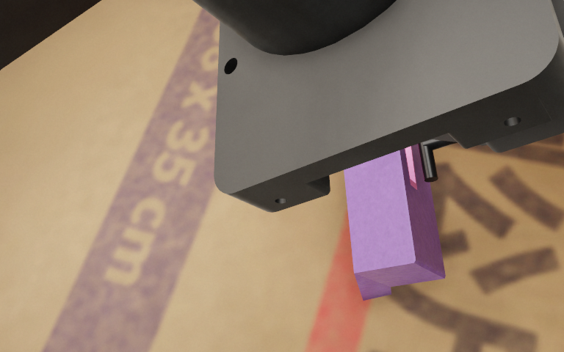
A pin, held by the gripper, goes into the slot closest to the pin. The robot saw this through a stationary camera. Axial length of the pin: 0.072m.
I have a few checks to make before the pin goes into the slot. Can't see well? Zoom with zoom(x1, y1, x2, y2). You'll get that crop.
zoom(280, 80, 460, 260)
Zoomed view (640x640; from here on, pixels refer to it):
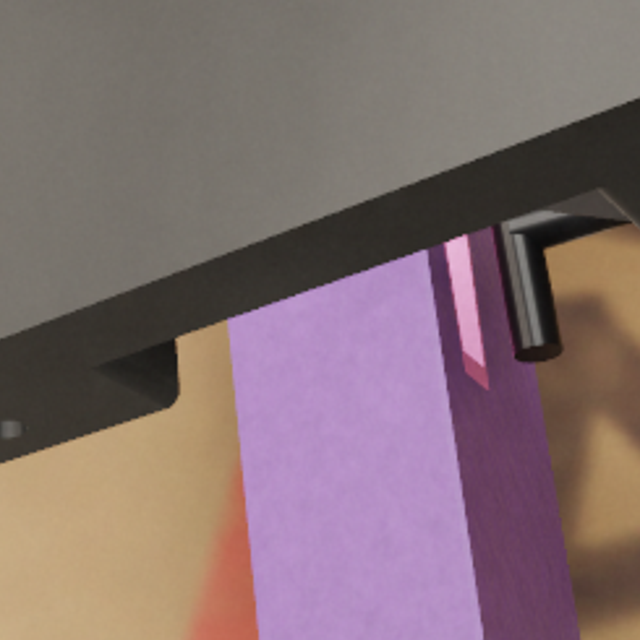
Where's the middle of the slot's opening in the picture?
x=453, y=226
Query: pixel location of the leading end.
x=491, y=233
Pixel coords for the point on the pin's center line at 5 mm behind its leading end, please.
x=540, y=219
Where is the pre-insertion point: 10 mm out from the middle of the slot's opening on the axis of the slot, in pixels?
x=550, y=198
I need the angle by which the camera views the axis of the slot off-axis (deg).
75
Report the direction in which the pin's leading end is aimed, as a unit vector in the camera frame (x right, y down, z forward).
[-0.86, 0.25, 0.45]
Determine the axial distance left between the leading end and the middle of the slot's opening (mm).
3
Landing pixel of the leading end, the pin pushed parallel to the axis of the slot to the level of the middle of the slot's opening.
x=461, y=241
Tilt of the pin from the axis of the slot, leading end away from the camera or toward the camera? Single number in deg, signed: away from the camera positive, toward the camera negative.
-2
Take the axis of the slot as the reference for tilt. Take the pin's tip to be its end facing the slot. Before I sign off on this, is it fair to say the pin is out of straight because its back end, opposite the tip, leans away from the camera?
Yes
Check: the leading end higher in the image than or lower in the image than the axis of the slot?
Lower
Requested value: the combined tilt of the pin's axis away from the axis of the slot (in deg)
2
